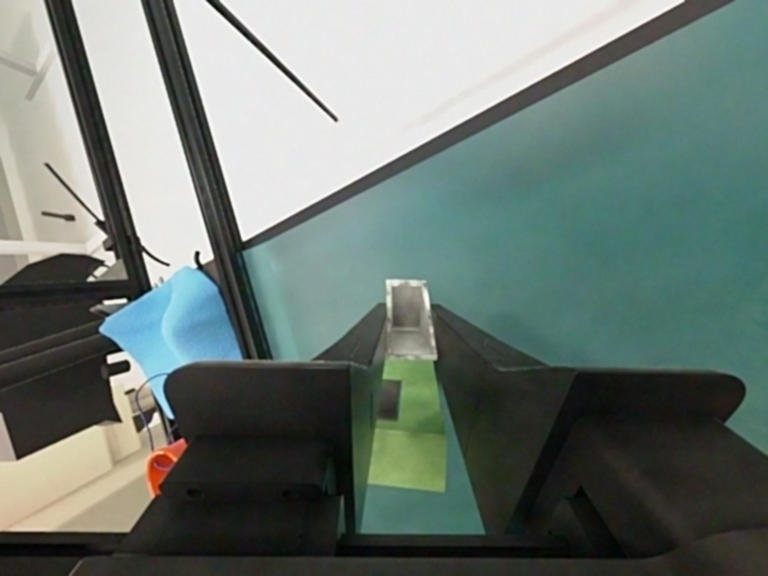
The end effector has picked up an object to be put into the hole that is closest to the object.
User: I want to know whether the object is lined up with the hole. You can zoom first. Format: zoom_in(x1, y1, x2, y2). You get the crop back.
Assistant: zoom_in(280, 270, 570, 560)
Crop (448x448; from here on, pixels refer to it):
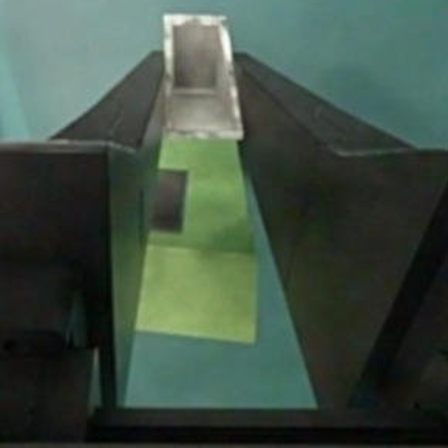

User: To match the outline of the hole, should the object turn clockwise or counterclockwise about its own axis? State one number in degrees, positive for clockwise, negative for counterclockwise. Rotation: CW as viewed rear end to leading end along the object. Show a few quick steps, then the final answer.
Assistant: Across its leading end, its midline runs from (164, 117) to (229, 117)
Matched to the hole, that would run from (164, 115) to (230, 119)
So it's rolled about 8° counterclockwise
So: 8

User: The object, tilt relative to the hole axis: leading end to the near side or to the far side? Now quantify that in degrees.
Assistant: Far side, 1°

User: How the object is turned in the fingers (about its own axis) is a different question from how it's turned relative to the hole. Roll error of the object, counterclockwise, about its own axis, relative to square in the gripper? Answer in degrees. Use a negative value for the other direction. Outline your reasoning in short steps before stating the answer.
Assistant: Across its leading end, its midline runs from (164, 117) to (229, 117)
Square in the fingers, that would run from (164, 117) to (229, 117)
So it's rolled about 0°
So: 0

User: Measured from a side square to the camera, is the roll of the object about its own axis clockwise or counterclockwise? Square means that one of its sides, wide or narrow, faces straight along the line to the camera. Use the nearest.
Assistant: Counterclockwise

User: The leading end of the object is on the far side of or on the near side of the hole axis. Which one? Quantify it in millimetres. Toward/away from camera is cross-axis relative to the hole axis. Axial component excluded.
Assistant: Near side, 6.9 mm

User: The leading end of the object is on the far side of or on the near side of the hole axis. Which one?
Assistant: Near side

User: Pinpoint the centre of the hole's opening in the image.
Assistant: (151, 194)

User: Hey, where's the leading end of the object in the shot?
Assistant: (197, 117)

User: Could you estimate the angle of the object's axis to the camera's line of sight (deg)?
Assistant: 70°

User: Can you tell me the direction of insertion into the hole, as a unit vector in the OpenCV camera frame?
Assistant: [-0.01, 0.99, 0.10]

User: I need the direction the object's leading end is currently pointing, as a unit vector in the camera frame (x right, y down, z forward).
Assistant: [-0.01, 0.99, 0.13]

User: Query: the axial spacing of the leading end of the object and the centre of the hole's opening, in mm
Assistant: 27.3 mm

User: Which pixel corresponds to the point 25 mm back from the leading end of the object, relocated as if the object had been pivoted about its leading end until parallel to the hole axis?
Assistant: (198, 29)

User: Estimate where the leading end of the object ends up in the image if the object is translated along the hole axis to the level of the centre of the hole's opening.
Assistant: (195, 209)

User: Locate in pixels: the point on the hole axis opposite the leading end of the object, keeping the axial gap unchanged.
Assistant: (152, 108)
